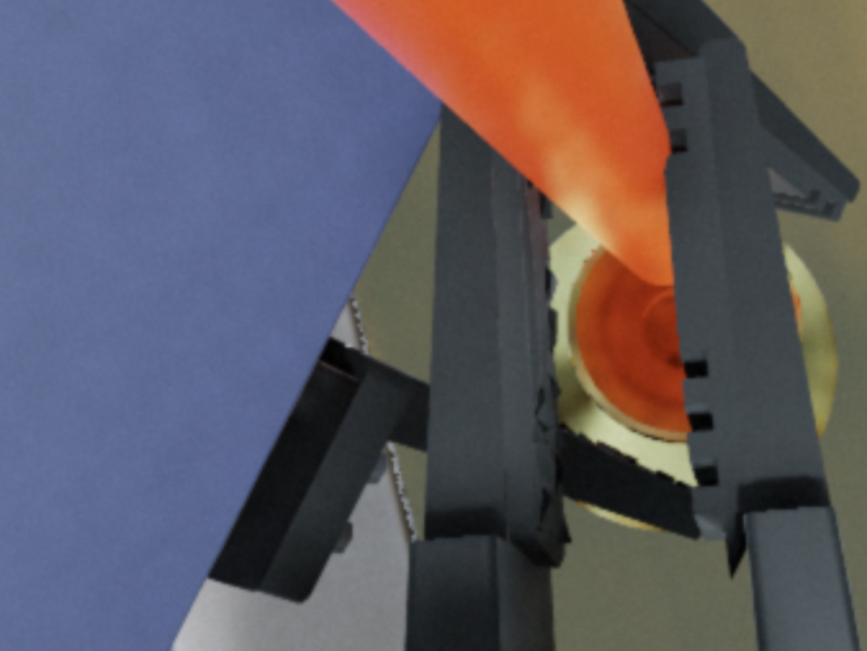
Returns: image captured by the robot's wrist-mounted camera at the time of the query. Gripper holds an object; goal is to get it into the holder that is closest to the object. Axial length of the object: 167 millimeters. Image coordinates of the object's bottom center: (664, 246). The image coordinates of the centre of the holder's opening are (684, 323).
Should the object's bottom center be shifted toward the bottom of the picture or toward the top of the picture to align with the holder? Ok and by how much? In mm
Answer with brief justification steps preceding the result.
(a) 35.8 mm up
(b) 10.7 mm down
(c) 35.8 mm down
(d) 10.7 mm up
Bottom at (664, 246), holder at (684, 323)
Gap along the axis ≈ 4.5 mm
Pushed straight in, it lands at (663, 251)
Its miss has a component of 71.8 px toward the top of the picture
Scale that way ≈ 6.69 px/mm
Offset = 71.8 / 6.69 = 10.7 mm
So: b
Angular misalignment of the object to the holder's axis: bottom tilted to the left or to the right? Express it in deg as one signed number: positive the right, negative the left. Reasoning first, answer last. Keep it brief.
Bottom at (664, 246)
50 mm back along its center line: (636, 205)
If it were straight, that would be at (676, 167)
The difference has a component of 40.1 px to the left
At about 9.31 px/mm, that's 40.1 / 9.31 = 4.3 mm
Its tail end leans asin(4.3 / 50) = 5° that way, so its bottom points to the right
So: 5
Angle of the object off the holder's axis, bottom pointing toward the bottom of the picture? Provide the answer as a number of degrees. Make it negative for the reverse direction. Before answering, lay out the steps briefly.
Bottom at (664, 246)
50 mm back along its center line: (636, 205)
If it were straight, that would be at (676, 167)
The difference has a component of 36.4 px toward the bottom of the picture
At about 9.12 px/mm, that's 36.4 / 9.12 = 4.0 mm
Its tail end leans asin(4.0 / 50) = 5° that way, so its bottom points toward the top of the picture
So: -5
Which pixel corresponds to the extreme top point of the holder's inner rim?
(683, 220)
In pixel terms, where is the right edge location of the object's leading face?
(704, 245)
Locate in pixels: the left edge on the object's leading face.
(624, 246)
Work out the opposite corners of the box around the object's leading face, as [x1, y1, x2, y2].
[624, 206, 703, 286]
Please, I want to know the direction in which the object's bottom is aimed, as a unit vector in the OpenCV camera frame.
[0.09, 0.06, 0.99]
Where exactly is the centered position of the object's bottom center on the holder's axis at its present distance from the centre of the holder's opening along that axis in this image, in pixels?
(685, 319)
